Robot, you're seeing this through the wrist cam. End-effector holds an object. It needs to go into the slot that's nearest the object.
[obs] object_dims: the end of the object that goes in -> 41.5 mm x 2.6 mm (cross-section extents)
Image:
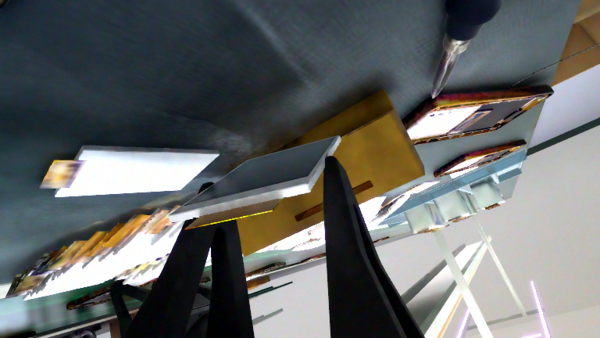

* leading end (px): (292, 150)
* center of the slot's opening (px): (331, 202)
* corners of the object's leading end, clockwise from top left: (246, 159), (340, 134), (341, 140), (248, 165)
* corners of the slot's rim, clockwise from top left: (293, 216), (370, 179), (373, 186), (297, 222)
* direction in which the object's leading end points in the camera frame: [0.22, -0.30, 0.93]
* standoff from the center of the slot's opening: 22 mm
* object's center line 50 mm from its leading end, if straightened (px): (233, 180)
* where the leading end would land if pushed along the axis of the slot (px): (307, 142)

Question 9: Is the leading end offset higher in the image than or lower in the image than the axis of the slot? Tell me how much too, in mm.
higher, 28 mm

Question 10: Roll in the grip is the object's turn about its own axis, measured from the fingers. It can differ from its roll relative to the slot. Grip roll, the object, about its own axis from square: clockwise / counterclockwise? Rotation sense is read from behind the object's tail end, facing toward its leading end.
counterclockwise

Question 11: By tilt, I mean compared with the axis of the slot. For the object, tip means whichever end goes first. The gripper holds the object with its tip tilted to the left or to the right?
The tip is tilted to the left.

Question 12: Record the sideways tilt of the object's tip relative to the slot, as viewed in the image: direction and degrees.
Left, 5°

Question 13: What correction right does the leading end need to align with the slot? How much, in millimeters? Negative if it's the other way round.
12

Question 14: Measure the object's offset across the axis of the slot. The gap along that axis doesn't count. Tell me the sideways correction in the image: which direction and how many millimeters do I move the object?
Right, 12 mm

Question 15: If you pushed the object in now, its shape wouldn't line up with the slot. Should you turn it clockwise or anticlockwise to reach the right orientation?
Turn it anticlockwise.

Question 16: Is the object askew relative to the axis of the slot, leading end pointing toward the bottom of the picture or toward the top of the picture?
up

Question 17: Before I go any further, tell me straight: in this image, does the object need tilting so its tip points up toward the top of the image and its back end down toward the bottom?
No
